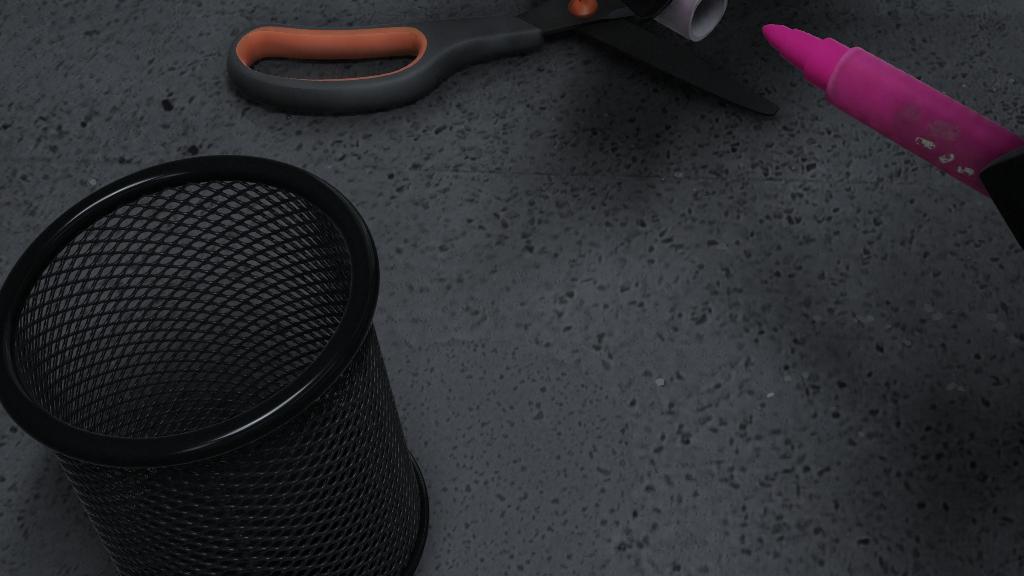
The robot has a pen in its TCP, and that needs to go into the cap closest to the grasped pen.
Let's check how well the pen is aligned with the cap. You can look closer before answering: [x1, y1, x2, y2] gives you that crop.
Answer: [630, 0, 870, 240]
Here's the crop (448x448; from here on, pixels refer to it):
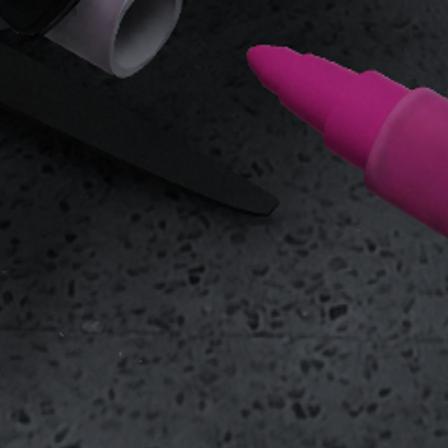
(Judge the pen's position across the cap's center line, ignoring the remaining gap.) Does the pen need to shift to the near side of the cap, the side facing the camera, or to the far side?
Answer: far
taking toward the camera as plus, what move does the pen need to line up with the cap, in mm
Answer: -4 mm
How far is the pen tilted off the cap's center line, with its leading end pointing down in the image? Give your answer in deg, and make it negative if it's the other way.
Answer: -1
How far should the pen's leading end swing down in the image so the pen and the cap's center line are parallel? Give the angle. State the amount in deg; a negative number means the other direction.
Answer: 1
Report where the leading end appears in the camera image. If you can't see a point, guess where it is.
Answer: [249, 52]
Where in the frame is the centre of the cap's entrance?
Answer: [144, 25]
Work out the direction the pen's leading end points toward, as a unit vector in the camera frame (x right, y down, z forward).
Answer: [-0.70, -0.52, 0.50]
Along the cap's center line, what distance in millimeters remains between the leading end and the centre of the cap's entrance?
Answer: 18 mm
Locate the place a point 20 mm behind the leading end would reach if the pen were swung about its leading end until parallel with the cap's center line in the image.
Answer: [370, 119]
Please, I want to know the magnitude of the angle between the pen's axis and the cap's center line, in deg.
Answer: 1°
